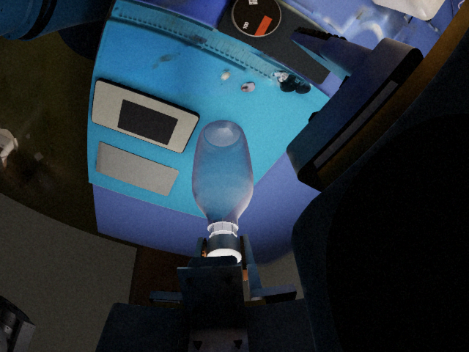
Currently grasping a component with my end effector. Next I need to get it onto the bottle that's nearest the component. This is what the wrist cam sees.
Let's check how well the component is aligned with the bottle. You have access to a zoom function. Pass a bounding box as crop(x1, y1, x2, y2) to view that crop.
crop(180, 200, 280, 300)
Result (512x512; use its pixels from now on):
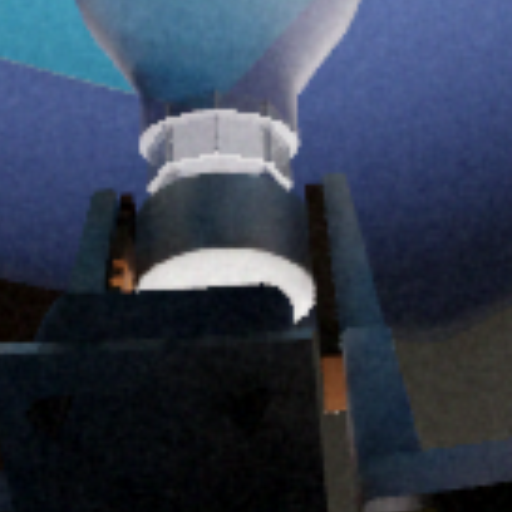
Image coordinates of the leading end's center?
[223, 222]
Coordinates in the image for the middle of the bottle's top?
[219, 188]
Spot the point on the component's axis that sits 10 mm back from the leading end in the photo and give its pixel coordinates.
[224, 269]
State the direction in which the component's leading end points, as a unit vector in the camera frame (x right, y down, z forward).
[-0.05, -0.56, 0.82]
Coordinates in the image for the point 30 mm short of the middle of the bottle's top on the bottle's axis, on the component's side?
[223, 353]
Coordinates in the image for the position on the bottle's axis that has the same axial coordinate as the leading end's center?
[220, 214]
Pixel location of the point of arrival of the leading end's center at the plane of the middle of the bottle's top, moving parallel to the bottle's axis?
[222, 196]
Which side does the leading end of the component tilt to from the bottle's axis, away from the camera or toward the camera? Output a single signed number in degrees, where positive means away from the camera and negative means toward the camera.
12
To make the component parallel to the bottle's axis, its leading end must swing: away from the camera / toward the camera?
toward
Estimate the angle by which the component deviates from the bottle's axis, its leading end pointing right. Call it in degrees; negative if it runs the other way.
0
